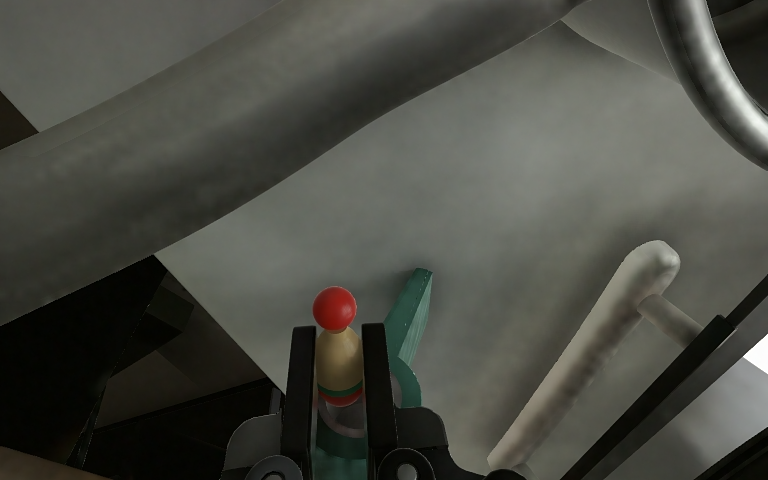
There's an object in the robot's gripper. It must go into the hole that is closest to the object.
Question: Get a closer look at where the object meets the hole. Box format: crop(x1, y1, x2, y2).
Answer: crop(230, 220, 470, 460)
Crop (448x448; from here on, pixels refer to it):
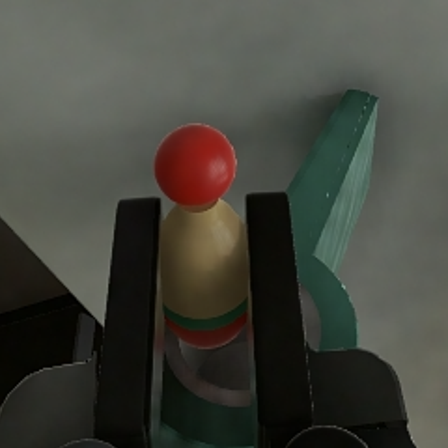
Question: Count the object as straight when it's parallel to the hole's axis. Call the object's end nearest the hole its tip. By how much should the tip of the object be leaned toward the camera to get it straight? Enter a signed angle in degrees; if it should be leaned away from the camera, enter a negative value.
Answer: -2°
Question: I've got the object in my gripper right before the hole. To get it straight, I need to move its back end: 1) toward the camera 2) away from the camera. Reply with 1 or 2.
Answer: 1
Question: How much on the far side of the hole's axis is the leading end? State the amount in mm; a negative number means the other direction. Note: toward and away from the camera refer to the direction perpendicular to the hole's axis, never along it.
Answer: 0
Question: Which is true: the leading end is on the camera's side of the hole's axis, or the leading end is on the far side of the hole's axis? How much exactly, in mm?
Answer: 0 mm
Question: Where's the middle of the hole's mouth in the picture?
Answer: (242, 327)
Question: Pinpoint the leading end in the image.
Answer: (209, 317)
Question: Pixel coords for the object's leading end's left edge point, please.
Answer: (170, 322)
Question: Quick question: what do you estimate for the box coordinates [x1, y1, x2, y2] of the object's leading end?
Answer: [170, 284, 248, 353]
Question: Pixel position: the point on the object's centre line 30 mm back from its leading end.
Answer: (197, 190)
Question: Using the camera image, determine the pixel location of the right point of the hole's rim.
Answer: (305, 320)
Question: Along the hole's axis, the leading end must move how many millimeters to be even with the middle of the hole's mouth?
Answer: 5 mm
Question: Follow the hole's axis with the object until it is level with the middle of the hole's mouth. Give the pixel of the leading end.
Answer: (210, 333)
